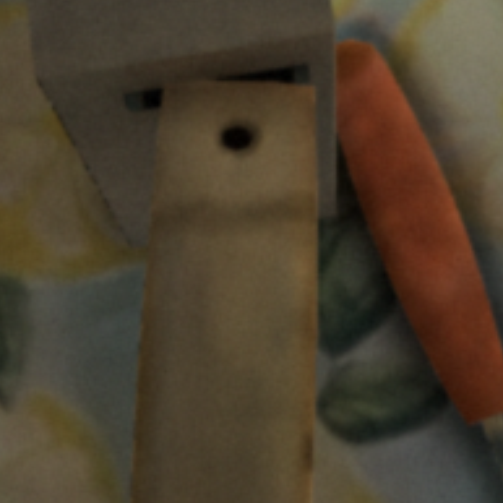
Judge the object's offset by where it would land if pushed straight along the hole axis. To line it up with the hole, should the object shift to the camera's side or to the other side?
the other side

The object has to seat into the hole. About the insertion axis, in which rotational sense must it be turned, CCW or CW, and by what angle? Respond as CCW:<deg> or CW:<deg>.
CCW:4.9

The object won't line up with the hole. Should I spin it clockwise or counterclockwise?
Spin it 4.9° counterclockwise.

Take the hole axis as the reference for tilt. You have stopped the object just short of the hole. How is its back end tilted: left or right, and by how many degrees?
Left, 8.4°

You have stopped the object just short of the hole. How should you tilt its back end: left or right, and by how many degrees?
Right, 8.4°

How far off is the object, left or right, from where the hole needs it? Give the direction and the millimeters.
3.5 mm right

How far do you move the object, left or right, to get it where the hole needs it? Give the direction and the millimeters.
3.5 mm left

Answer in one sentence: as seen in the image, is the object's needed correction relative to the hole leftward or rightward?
Its needed correction is leftward.

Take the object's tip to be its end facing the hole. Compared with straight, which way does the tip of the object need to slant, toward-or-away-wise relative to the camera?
Toward the camera
